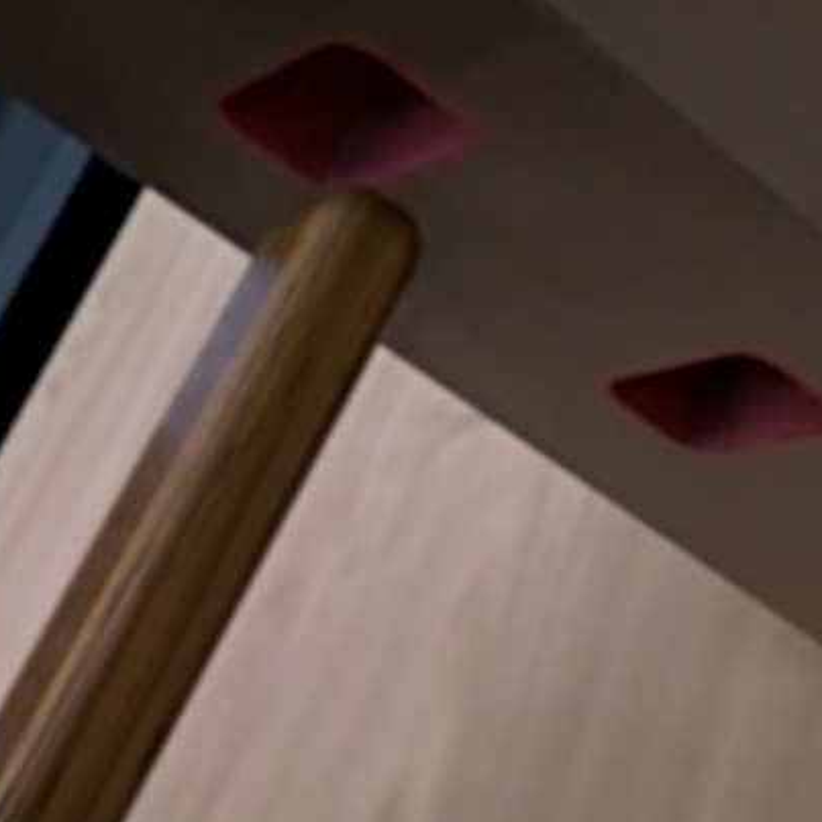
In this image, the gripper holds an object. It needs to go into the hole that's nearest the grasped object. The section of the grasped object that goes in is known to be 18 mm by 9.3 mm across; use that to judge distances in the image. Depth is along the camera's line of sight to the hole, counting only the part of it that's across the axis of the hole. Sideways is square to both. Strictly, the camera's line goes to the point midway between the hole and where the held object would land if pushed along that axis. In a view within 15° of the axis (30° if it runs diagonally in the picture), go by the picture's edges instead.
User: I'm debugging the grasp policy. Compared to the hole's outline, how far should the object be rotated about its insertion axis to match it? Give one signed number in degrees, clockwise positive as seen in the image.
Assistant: 7°
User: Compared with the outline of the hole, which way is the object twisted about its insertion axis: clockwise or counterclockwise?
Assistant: It's twisted counterclockwise.
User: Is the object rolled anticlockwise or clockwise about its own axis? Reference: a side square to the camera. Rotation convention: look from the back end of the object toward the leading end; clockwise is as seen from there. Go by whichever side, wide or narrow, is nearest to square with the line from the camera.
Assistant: Clockwise
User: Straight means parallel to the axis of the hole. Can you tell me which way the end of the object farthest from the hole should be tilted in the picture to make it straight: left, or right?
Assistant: Right
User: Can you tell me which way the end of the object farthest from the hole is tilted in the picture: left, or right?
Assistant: Left
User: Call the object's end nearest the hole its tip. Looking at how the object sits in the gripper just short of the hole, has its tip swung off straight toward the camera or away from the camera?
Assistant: Its tip has swung 3° toward the camera.
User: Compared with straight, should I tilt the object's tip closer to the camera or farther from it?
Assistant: Farther from the camera.
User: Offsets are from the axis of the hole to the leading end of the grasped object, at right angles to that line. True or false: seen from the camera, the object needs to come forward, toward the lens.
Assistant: True
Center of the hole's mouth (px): (340, 122)
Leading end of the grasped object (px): (361, 211)
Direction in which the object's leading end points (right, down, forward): [0.36, -0.82, 0.45]
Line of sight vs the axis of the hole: 61 degrees
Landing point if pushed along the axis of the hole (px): (389, 153)
